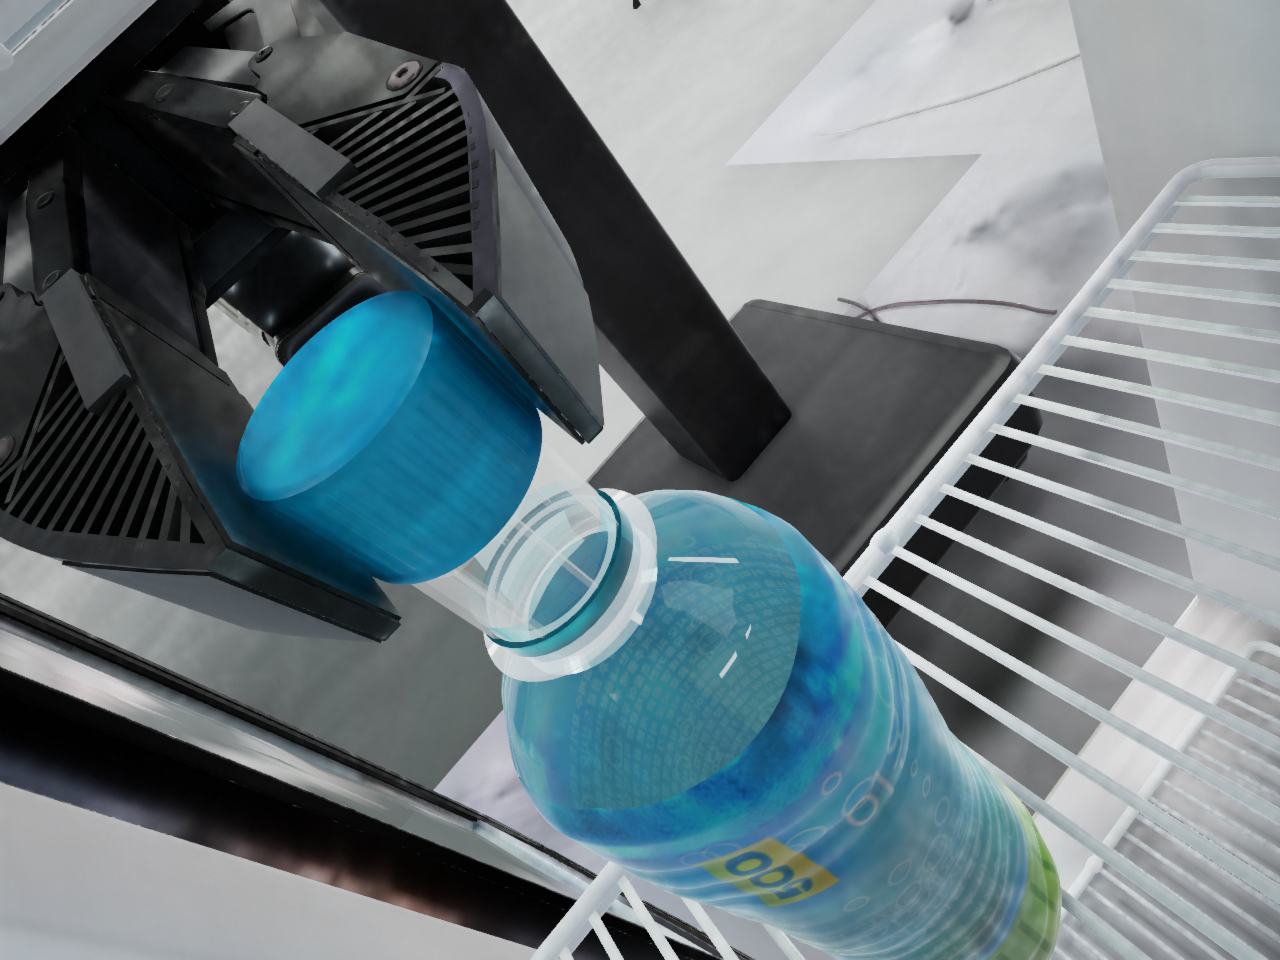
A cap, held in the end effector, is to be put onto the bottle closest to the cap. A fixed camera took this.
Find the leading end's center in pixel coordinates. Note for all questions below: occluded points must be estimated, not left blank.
[445, 477]

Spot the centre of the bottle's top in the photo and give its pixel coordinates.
[467, 499]

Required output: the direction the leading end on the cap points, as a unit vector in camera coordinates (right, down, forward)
[0.46, 0.52, 0.72]

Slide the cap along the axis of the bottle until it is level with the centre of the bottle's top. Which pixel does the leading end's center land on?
[460, 489]

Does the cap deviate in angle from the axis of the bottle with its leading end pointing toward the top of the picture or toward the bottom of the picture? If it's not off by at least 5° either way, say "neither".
neither

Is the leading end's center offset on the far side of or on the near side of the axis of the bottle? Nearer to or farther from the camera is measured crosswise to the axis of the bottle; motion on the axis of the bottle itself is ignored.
Far side

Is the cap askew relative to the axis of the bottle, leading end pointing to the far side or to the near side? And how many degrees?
10° to the far side

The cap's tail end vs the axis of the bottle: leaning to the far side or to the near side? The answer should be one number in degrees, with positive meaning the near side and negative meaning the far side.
10

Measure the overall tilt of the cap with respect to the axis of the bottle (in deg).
10
